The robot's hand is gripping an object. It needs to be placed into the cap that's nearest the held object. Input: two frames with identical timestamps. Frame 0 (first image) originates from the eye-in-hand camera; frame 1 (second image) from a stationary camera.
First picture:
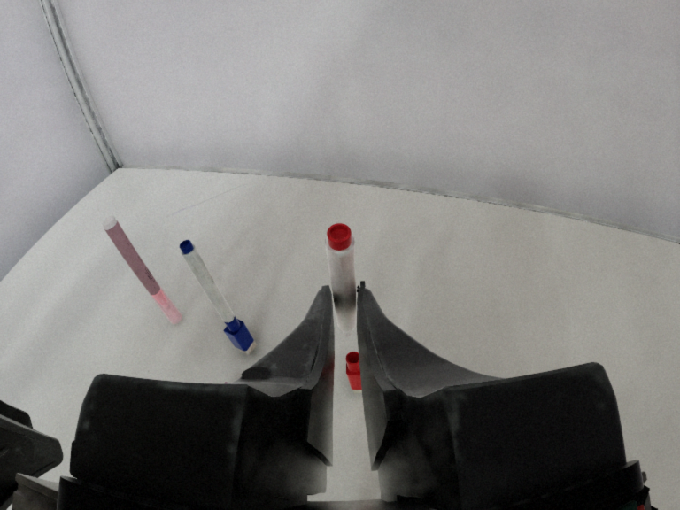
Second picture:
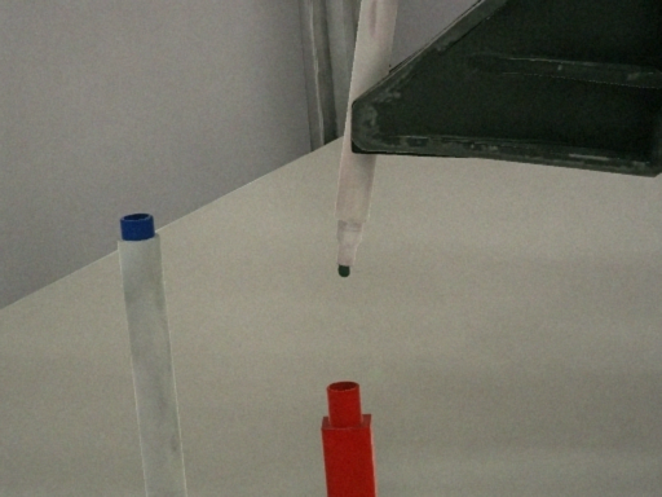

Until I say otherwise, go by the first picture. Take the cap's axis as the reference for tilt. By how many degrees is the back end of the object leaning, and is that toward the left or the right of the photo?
3°, toward the right.
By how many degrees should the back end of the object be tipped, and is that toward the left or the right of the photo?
3°, toward the left.
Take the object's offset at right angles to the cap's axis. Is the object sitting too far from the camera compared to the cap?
No
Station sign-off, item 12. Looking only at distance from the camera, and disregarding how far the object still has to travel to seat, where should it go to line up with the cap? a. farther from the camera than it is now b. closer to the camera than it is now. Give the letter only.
a
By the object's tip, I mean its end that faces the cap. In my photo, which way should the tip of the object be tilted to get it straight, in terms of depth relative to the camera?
Toward the camera
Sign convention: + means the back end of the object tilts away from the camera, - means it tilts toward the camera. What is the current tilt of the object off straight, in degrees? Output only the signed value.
-13
